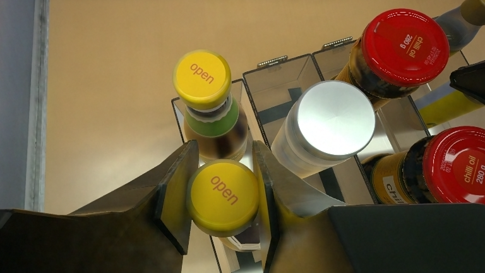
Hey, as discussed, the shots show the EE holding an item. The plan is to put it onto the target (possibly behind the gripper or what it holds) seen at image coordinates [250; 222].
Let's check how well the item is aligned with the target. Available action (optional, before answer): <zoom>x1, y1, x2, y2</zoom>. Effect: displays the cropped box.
<zoom>130, 123, 280, 273</zoom>
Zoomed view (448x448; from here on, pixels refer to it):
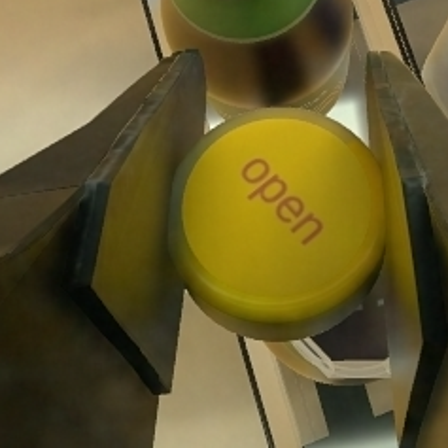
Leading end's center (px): (281, 234)
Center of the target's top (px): (359, 296)
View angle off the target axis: 4 degrees
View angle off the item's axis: 20 degrees
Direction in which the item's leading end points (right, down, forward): [-0.01, 0.55, 0.84]
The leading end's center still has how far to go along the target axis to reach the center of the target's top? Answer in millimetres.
Unclear when looking along the axis: probably 0 to 15 mm. A side view would settle it.
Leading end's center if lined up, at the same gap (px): (362, 300)
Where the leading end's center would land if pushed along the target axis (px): (284, 234)
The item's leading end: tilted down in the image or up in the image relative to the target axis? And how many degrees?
Down, 19 degrees
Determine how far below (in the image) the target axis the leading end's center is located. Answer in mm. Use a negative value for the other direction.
-9.8
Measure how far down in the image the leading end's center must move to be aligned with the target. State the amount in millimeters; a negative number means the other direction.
9.8
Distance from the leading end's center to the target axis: 15.9 mm
